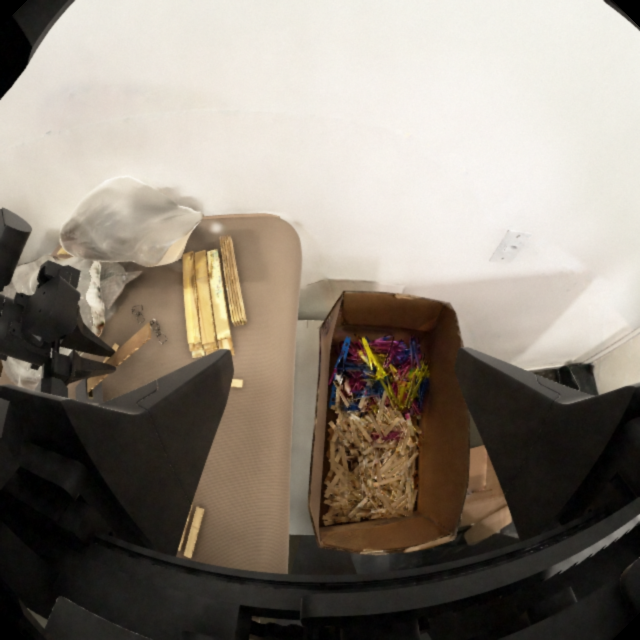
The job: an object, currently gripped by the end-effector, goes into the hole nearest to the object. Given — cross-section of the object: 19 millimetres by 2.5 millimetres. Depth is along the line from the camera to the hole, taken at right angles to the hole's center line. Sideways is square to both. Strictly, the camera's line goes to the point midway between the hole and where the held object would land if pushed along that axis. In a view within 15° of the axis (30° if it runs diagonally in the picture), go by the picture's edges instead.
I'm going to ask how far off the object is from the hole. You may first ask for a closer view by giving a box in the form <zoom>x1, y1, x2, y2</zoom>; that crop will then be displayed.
<zoom>20, 340, 120, 440</zoom>
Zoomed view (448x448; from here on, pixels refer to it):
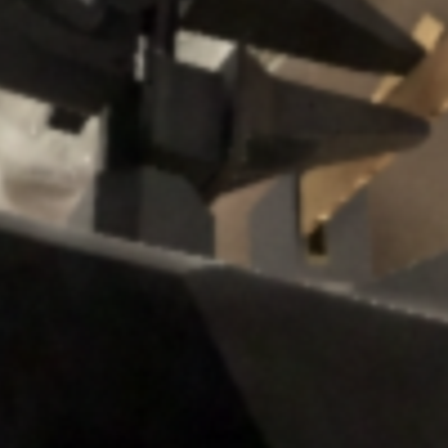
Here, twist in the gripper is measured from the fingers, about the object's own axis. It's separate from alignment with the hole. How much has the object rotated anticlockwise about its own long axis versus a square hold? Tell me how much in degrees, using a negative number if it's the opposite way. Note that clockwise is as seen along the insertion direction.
1
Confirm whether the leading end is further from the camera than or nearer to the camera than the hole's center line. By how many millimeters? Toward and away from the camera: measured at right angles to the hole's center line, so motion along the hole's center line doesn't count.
nearer, 1.7 mm
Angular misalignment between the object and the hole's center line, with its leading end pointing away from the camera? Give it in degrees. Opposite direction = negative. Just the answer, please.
-1
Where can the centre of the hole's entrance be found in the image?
x=315, y=220
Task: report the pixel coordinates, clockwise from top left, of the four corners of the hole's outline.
x=305, y=185, x=323, y=188, x=325, y=256, x=308, y=253
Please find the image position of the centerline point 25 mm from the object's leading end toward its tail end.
x=333, y=178
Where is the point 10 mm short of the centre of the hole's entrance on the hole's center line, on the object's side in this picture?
x=326, y=210
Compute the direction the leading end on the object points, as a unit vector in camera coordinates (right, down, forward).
[-0.84, 0.48, 0.24]
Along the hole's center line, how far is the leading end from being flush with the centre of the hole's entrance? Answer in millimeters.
Unclear at this size: probably 0 to 34 mm. A closer look would settle it.
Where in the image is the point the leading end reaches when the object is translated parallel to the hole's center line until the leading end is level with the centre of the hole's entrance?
x=301, y=209
